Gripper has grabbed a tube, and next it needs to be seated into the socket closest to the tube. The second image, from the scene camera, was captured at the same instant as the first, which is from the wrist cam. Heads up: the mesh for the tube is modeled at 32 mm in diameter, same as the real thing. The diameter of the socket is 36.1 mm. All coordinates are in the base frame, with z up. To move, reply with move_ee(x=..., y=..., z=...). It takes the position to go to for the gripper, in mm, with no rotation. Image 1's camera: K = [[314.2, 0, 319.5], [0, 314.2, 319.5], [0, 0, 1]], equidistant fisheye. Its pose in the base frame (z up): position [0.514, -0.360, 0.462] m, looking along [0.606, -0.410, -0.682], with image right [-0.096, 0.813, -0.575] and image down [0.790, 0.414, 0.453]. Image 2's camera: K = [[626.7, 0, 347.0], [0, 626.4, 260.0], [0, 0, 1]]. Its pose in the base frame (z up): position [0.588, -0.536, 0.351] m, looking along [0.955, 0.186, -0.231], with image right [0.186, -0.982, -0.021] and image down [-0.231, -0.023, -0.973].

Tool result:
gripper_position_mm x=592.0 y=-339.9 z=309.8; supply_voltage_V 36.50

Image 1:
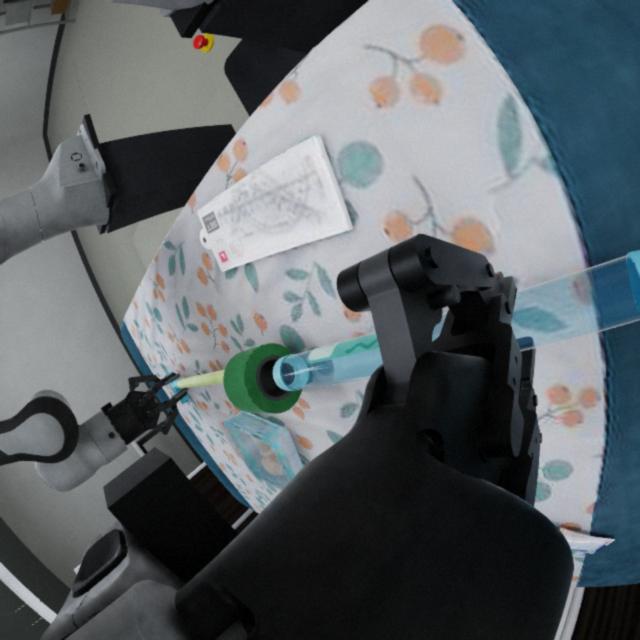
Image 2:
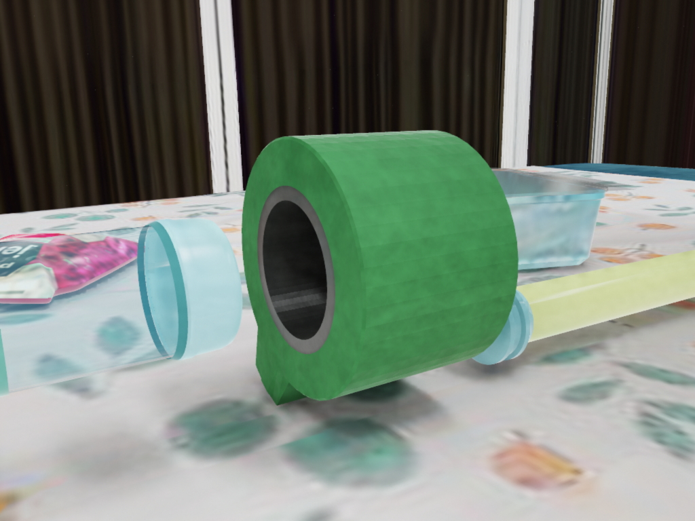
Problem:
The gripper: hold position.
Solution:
move_ee(x=592.0, y=-339.9, z=309.8)
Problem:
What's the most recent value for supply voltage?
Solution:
36.50 V
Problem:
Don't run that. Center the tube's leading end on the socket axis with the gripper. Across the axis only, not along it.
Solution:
move_ee(x=594.2, y=-337.9, z=308.8)
